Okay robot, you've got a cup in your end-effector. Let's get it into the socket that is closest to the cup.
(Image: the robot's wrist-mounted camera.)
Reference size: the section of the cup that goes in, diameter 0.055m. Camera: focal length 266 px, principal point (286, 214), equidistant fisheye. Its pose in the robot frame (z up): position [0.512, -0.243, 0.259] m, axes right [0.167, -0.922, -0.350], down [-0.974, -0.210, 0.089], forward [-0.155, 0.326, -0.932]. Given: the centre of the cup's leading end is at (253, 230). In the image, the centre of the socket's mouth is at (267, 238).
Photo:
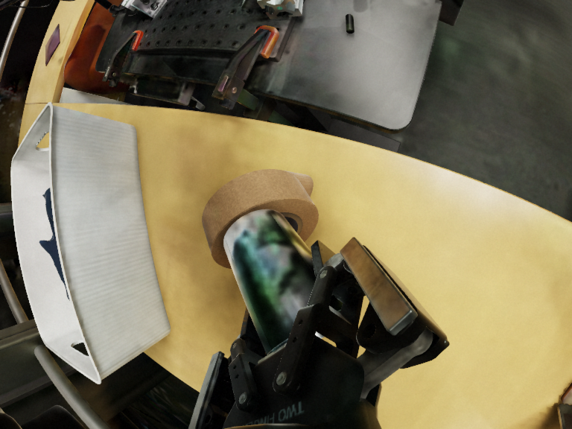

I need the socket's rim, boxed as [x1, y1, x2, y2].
[235, 216, 297, 258]
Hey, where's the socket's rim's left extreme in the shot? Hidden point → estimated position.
(237, 252)
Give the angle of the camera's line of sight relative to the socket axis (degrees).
60.3°
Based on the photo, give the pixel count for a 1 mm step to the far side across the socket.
0.6
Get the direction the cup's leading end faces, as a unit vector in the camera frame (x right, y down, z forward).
[-0.47, -0.70, 0.54]
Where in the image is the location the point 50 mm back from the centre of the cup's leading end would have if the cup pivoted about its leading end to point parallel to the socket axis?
(278, 286)
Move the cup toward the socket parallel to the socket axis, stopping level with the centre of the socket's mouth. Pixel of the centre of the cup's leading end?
(252, 228)
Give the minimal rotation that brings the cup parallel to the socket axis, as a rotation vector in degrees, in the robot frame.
[-2, 0, -3]
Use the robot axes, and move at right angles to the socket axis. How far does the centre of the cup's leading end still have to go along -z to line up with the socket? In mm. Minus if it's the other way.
22.8
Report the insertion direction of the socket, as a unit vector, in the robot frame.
[0.57, 0.70, -0.43]
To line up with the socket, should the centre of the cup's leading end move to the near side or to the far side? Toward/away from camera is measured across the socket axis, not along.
Far side
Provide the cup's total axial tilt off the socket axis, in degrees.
4.1°
